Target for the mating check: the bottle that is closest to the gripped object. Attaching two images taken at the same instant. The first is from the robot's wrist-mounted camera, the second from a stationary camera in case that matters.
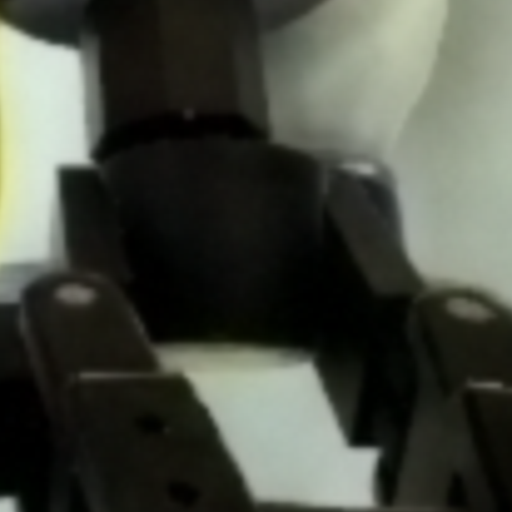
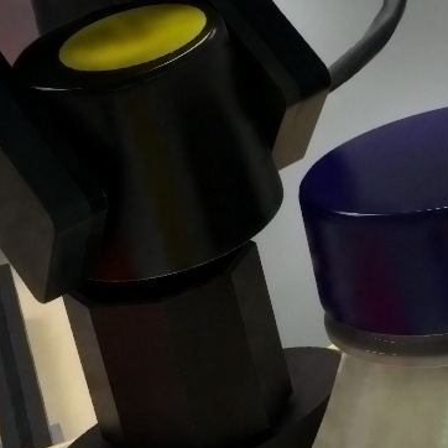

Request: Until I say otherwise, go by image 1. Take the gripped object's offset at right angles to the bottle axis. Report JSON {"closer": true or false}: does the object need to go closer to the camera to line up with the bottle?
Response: {"closer": false}
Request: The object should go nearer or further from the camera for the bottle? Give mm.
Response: Further, 0.8 mm.
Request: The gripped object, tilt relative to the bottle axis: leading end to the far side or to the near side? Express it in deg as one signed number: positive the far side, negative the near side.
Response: -3.7
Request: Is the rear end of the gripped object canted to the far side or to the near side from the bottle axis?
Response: far side
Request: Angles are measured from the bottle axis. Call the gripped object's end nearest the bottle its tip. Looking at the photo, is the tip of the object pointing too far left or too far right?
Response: It's pointing too far right.
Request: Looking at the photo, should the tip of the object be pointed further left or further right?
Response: It should be pointed further left.
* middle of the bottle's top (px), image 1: (178, 147)
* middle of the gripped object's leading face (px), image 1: (209, 173)
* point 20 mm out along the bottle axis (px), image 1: (191, 281)
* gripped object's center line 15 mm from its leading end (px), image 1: (211, 277)
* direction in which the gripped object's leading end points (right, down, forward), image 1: [0.04, -0.96, 0.29]
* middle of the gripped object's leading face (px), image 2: (167, 220)
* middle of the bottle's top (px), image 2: (158, 265)
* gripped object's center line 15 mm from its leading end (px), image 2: (137, 120)
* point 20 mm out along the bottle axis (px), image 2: (120, 125)
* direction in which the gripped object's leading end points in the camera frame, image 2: [0.22, 0.85, 0.47]
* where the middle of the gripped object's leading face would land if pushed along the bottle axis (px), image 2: (175, 252)
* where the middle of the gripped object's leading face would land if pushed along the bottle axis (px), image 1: (206, 142)
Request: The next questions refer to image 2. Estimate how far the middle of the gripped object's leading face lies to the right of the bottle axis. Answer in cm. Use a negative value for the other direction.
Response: 0.27
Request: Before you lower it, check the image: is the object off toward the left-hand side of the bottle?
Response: No
